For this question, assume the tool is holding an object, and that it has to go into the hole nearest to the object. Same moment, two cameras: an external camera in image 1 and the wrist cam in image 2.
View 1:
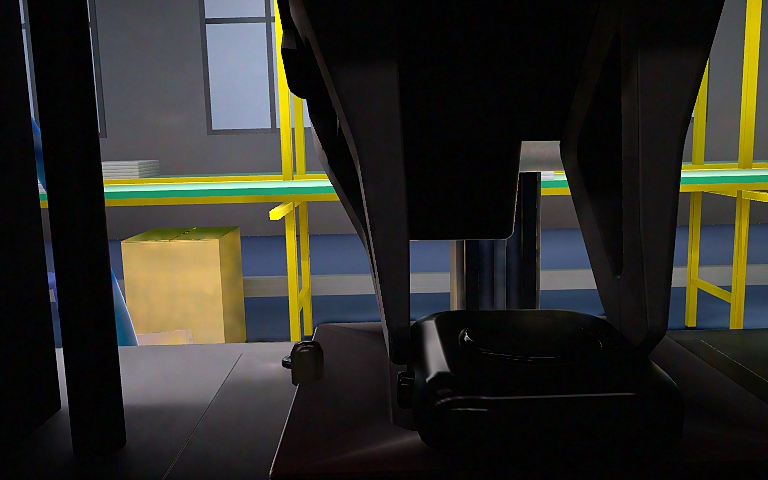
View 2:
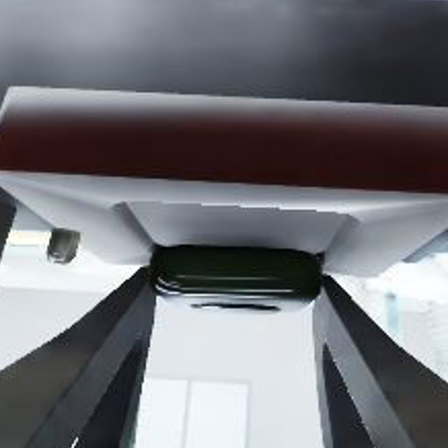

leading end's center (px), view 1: (525, 399)
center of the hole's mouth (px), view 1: (506, 371)
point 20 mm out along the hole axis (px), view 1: (506, 269)
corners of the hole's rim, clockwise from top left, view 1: (381, 335), (588, 329), (693, 424), (384, 433)
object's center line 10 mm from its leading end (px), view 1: (527, 342)
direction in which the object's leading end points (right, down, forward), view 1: [0.01, 0.98, 0.18]
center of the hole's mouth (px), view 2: (236, 241)
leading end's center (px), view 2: (237, 262)
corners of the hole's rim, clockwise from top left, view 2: (98, 199), (371, 213), (327, 269), (151, 259)
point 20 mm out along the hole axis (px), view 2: (230, 342)
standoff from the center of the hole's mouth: 1.2 mm
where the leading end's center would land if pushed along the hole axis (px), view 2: (237, 257)
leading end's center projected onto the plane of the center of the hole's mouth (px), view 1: (525, 406)

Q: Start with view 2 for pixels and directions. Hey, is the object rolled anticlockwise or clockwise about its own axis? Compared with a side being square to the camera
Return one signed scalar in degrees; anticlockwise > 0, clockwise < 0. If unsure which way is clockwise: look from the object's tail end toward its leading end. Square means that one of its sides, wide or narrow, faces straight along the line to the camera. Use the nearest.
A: 2

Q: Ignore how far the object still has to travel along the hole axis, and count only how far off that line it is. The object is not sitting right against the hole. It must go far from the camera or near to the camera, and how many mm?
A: Near to the camera, by 16.9 mm.

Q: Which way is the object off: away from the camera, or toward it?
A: away

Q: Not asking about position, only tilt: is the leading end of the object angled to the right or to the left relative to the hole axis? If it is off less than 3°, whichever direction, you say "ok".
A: ok

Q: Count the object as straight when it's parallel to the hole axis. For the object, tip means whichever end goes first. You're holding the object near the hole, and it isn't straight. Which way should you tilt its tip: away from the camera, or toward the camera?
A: away
